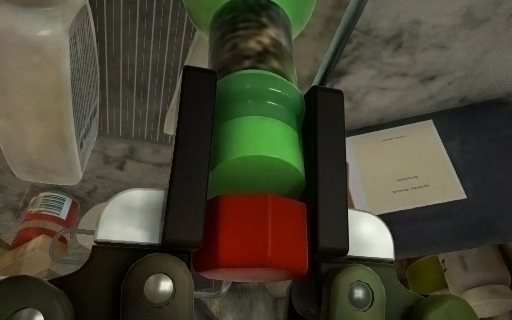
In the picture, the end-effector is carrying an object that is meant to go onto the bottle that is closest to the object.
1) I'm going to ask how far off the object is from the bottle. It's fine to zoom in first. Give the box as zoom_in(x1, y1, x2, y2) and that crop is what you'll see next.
zoom_in(120, 90, 330, 300)
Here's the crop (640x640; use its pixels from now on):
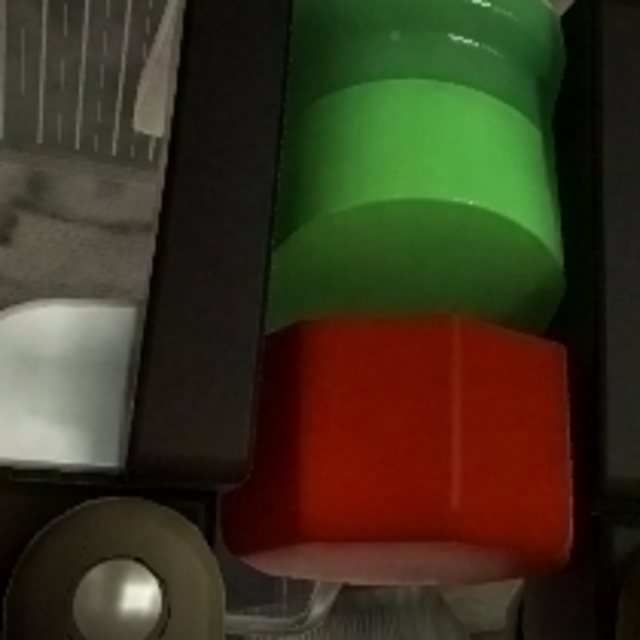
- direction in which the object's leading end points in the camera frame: [0.01, -0.92, 0.40]
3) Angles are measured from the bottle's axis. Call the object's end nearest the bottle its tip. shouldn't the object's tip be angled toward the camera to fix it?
no
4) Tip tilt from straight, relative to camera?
17° toward the camera.
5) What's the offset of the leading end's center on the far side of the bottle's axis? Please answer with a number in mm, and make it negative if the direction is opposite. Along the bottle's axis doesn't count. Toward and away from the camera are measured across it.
2.6
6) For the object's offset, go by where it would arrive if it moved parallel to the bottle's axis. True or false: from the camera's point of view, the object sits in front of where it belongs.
False
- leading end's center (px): (403, 368)
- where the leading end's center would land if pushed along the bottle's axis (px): (402, 321)
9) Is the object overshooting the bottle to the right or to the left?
left
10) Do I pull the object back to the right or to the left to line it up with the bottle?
right
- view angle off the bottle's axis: 53°
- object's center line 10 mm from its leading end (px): (401, 512)
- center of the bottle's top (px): (411, 300)
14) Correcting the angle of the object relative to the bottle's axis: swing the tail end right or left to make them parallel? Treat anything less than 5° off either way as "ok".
ok
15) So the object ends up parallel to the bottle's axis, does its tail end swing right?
yes
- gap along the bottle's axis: 4.0 mm
